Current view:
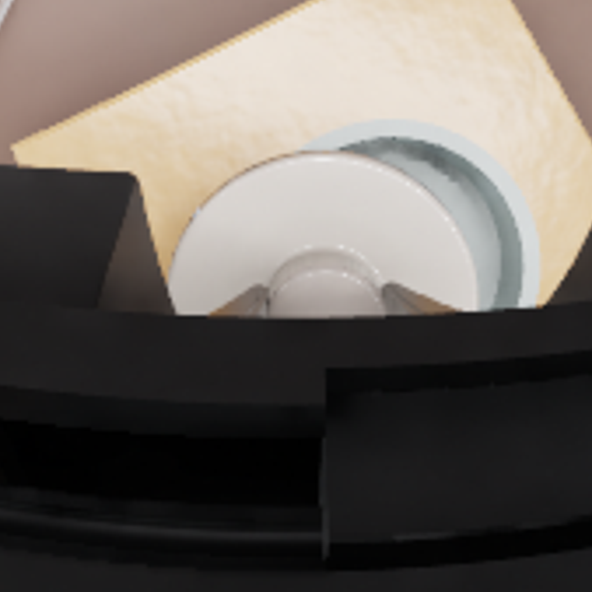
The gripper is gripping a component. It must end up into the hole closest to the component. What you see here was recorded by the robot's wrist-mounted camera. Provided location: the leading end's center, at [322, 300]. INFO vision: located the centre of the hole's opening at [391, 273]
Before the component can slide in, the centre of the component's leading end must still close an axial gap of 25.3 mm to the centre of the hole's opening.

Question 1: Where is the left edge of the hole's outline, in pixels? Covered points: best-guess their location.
[250, 276]
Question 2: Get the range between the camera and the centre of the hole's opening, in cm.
20.6 cm
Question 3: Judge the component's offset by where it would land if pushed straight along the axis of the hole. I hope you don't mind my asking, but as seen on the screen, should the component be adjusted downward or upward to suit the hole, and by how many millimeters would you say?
Upward, 2.2 mm
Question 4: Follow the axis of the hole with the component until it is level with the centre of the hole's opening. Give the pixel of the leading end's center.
[305, 285]
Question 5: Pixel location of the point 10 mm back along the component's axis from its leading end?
[323, 308]
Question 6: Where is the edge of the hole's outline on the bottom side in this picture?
[392, 405]
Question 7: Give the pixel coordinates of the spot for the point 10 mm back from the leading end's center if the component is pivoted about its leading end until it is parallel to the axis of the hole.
[330, 307]
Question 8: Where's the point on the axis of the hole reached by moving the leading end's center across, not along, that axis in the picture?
[420, 285]
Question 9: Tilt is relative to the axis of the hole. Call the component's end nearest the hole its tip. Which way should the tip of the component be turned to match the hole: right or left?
Left
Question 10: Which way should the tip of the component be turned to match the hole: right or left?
Left
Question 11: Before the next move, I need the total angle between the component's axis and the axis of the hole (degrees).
7
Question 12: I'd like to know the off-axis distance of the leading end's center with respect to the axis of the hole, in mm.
20.0
